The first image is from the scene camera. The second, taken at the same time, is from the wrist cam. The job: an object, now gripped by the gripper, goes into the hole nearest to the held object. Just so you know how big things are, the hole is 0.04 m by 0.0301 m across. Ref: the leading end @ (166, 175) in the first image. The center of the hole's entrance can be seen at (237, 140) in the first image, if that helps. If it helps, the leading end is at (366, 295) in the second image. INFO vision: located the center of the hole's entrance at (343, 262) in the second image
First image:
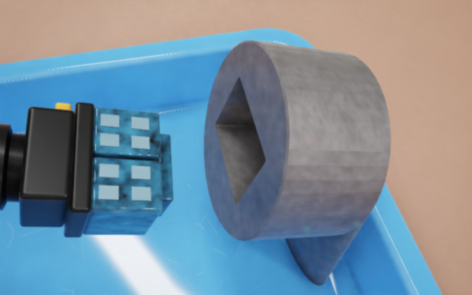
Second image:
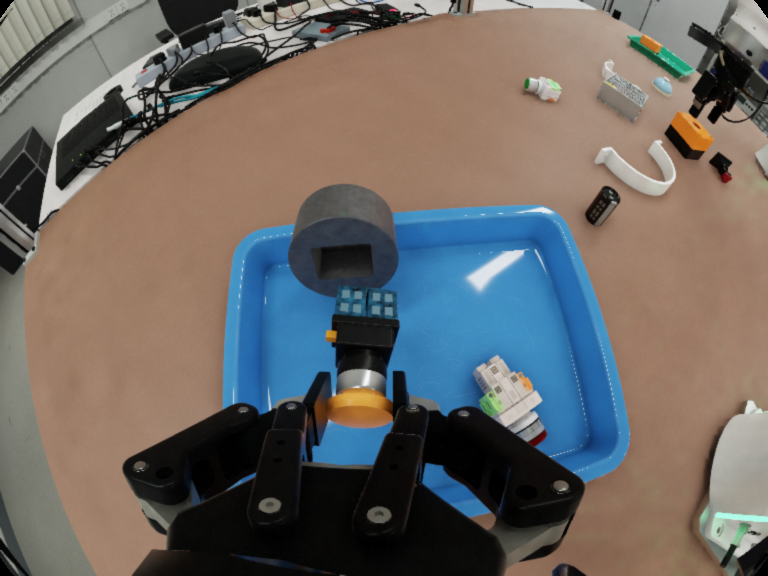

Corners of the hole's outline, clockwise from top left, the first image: (239, 75), (266, 160), (235, 205), (214, 124)
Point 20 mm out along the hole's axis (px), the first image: (187, 138)
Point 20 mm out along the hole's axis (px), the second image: (341, 284)
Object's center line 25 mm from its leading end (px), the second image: (364, 328)
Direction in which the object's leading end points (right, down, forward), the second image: [0.01, -0.74, 0.67]
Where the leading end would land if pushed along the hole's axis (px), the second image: (365, 262)
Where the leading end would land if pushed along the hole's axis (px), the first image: (245, 176)

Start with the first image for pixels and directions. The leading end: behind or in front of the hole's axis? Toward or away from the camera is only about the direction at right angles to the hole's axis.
In front

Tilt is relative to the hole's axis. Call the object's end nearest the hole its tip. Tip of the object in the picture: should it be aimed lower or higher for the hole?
higher

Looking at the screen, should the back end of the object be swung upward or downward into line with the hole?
downward

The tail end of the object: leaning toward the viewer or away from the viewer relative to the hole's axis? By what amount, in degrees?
2.1° away

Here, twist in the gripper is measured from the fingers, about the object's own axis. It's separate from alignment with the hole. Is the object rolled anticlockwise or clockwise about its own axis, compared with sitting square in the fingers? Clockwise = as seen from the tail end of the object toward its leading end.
Clockwise

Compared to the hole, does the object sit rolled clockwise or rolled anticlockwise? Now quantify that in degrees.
10.0° clockwise
